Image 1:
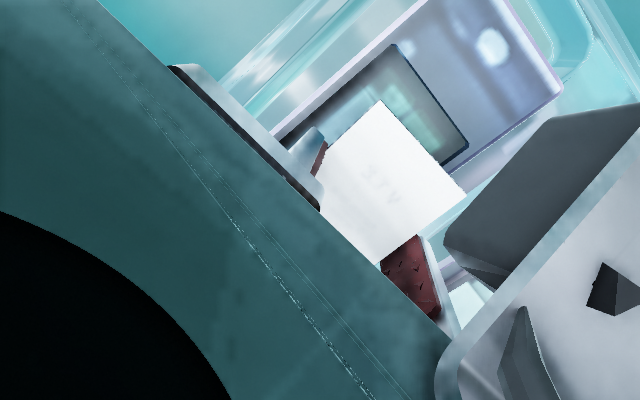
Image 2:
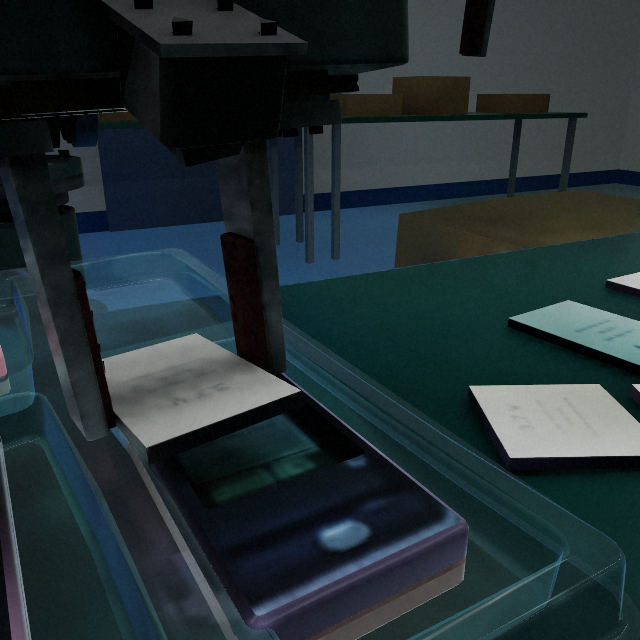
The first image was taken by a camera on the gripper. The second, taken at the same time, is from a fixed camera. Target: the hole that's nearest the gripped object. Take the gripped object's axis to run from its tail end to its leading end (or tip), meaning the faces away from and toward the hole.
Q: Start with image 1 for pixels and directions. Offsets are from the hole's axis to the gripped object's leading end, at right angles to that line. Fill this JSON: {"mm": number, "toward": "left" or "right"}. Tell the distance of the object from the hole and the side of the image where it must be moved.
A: {"mm": 1, "toward": "right"}
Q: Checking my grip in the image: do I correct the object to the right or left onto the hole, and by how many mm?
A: Right, 1 mm
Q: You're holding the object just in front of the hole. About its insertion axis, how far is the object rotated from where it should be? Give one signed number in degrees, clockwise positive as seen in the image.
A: -4.3°
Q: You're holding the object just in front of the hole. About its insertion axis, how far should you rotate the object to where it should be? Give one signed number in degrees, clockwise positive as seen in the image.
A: +4.3°
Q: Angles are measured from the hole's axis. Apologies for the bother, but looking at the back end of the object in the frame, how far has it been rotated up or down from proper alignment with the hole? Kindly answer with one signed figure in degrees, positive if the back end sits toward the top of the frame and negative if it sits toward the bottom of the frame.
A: -5.1°
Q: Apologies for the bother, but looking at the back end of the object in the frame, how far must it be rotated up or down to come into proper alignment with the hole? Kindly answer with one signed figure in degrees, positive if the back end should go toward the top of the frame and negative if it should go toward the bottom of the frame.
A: +5.1°
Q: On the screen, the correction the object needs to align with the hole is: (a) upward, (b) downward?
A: (a) upward
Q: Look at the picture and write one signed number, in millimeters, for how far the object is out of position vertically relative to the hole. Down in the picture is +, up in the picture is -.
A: +17 mm
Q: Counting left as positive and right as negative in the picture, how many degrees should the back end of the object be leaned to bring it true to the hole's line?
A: -2.1°
